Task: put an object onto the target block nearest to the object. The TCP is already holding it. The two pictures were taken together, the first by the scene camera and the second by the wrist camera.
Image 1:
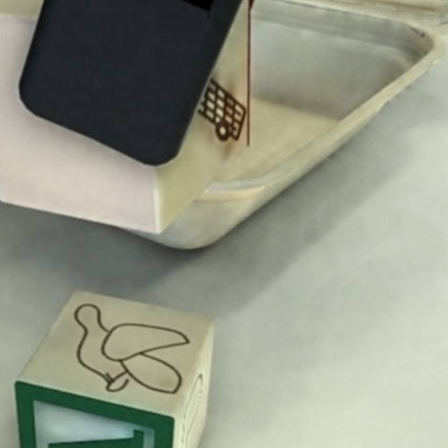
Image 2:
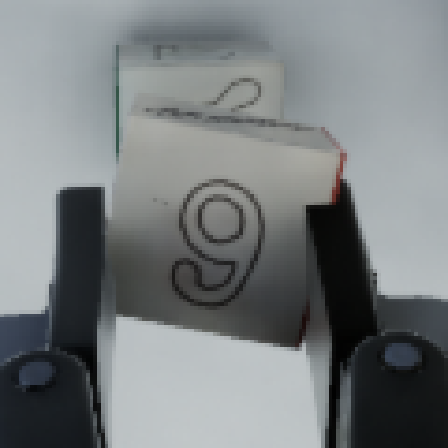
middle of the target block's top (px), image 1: (119, 347)
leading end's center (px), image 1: (126, 174)
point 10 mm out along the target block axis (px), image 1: (120, 303)
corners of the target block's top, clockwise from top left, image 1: (74, 287), (218, 315), (174, 420), (11, 382)
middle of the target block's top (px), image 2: (199, 143)
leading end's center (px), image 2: (210, 197)
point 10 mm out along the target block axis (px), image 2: (202, 155)
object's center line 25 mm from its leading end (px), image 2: (217, 226)
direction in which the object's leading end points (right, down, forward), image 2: [0.03, -0.20, 0.98]
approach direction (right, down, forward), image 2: [0.02, -0.29, 0.96]
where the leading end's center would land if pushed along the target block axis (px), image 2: (201, 147)
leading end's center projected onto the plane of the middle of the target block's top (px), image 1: (123, 347)
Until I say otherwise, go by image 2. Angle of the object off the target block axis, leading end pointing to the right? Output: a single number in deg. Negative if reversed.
+1
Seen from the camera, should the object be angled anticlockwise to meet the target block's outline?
Yes
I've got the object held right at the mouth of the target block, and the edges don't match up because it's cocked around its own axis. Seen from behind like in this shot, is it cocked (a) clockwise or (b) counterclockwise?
a
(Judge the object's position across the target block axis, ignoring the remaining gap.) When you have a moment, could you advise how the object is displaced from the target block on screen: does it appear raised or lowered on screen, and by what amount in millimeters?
Lowered, 0.7 mm
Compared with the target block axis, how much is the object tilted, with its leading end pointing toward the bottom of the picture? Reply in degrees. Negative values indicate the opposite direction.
+6
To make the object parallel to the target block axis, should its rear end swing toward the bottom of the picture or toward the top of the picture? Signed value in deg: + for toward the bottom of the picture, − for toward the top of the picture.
+6
